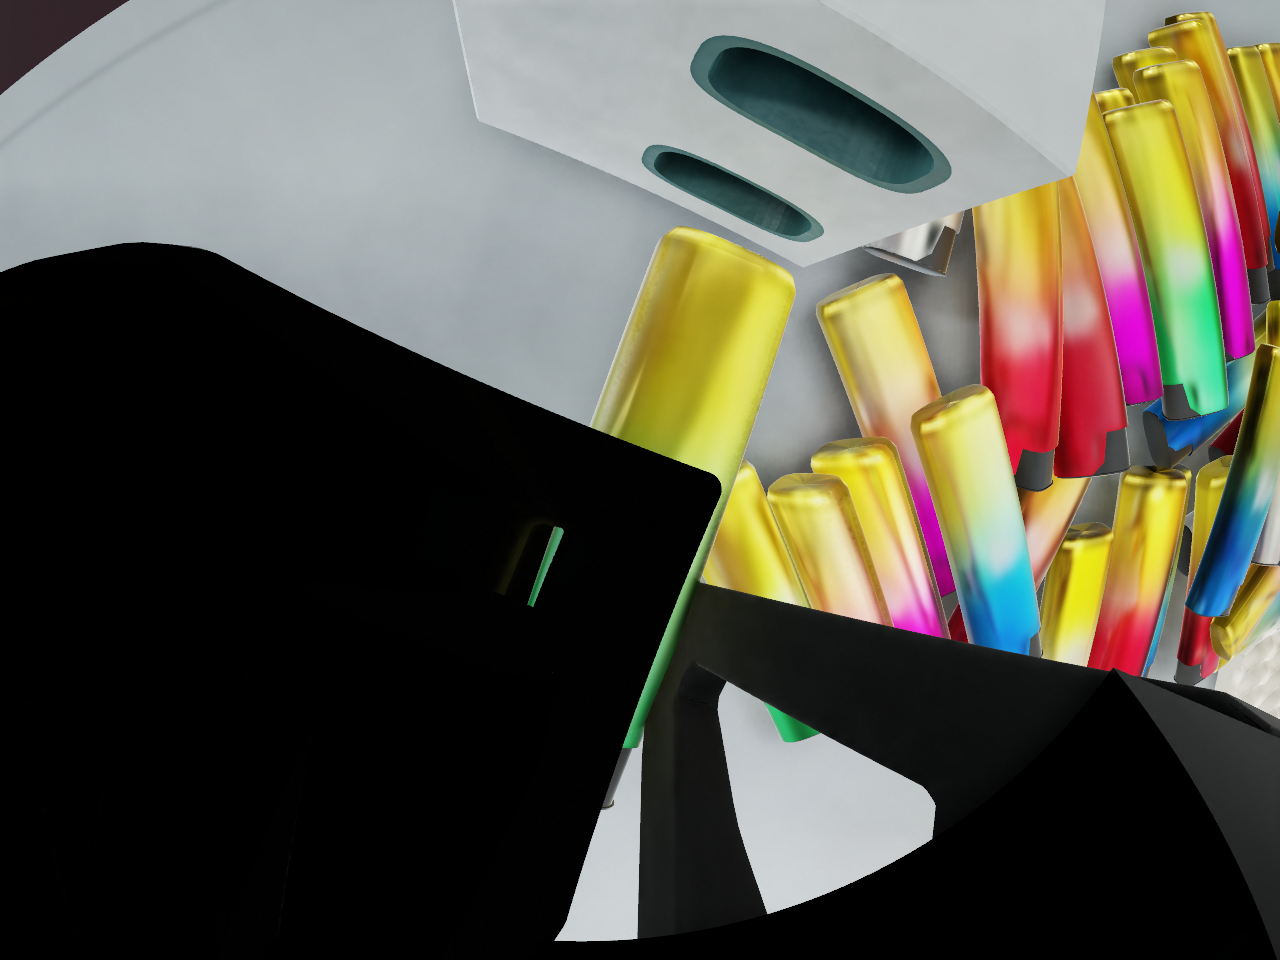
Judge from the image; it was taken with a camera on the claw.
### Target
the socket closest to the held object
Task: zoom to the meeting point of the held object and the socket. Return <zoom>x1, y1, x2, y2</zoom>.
<zoom>540, 50, 1080, 590</zoom>
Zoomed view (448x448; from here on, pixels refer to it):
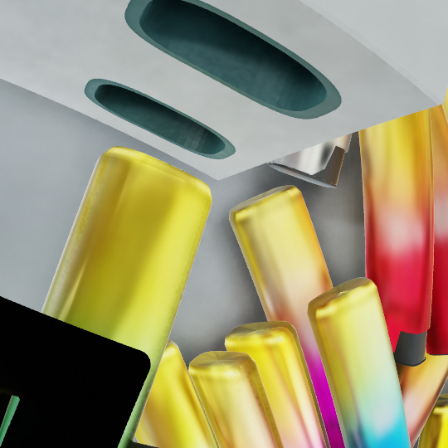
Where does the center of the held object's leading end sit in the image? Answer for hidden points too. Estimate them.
(159, 169)
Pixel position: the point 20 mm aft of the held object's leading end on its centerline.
(122, 274)
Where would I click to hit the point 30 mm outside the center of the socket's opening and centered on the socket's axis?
(91, 276)
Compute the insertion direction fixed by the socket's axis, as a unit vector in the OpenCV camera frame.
[0.39, -0.92, -0.08]
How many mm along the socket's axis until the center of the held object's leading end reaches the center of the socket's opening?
8.0 mm
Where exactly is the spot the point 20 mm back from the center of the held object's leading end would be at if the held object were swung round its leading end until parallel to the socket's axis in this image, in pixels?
(114, 273)
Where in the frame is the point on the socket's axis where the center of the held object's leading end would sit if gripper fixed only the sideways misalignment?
(142, 159)
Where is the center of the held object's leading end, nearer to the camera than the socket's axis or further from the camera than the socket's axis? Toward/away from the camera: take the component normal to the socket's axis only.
Further
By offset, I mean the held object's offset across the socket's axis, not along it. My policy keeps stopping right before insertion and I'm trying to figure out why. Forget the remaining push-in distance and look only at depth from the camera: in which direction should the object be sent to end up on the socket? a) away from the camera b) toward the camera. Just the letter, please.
b
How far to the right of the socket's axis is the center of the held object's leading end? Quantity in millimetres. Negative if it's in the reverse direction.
+3.3
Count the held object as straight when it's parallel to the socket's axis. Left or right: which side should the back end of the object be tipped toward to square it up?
Left
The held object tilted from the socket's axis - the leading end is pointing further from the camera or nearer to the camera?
Further
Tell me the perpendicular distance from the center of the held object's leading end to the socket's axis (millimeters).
3.6
